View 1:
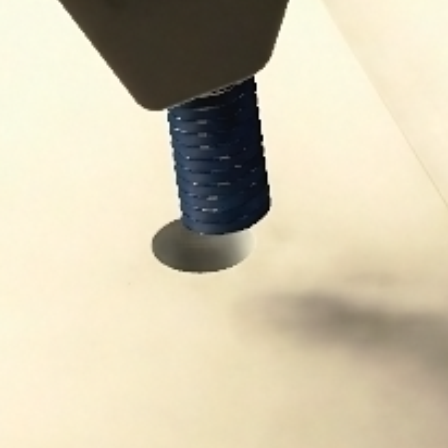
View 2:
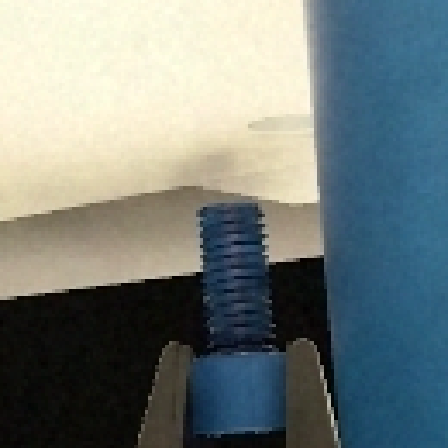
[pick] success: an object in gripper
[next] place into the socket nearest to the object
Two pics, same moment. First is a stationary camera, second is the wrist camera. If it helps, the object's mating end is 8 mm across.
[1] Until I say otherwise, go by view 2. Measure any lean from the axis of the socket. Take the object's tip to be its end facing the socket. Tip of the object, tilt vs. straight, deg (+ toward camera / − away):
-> -3.8°
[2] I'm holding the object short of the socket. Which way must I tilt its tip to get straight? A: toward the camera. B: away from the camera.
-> A
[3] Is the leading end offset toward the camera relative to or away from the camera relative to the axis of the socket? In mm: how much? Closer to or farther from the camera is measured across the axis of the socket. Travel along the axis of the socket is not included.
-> Away, 4.6 mm
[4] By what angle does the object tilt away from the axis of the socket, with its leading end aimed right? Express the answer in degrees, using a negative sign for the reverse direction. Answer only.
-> -0.8
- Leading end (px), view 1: [226, 211]
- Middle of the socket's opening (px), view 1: [203, 242]
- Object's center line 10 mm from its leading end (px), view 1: [213, 115]
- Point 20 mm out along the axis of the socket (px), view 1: [191, 56]
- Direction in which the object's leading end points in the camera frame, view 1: [0.13, 0.83, 0.54]
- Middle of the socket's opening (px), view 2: [286, 125]
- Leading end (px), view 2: [231, 210]
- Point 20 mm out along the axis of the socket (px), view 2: [301, 298]
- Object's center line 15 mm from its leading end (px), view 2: [240, 338]
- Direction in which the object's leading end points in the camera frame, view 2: [-0.07, -0.94, 0.32]
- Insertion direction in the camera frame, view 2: [-0.06, -0.96, 0.26]
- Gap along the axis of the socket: 8.9 mm
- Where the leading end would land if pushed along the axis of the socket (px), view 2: [226, 138]
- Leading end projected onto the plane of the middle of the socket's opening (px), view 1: [231, 293]
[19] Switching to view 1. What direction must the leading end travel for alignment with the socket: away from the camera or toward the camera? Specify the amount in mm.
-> Away, 8.4 mm
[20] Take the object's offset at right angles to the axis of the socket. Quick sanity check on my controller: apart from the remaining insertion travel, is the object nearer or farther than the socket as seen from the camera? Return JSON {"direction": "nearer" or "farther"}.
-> {"direction": "nearer"}
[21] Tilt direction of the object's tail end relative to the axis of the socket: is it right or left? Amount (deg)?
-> Left, 3.4°
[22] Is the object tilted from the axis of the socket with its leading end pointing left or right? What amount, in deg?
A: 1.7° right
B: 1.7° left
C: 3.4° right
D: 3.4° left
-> C
